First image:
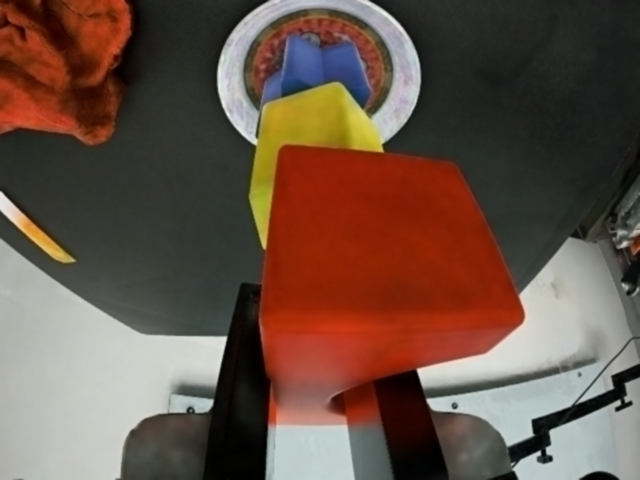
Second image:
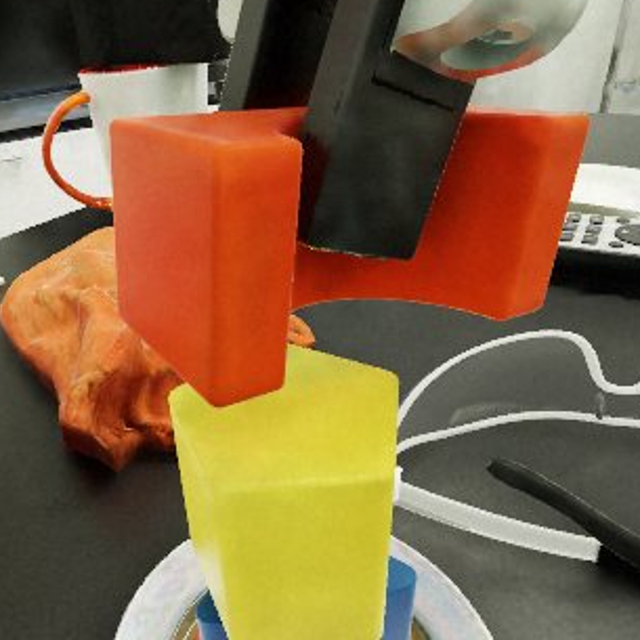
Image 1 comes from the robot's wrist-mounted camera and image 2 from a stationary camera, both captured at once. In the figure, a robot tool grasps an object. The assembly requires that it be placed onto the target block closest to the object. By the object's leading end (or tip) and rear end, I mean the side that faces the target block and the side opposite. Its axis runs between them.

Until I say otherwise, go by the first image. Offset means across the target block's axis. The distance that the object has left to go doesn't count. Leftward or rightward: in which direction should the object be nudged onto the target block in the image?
Leftward

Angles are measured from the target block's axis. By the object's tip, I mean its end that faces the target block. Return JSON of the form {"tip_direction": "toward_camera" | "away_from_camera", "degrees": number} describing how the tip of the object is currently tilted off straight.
{"tip_direction": "away_from_camera", "degrees": 8}

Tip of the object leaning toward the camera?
No

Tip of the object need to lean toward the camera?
Yes

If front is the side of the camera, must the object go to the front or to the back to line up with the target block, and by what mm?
To the back, 6.5 mm.

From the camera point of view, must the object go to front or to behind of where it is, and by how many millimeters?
To behind, 6.5 mm
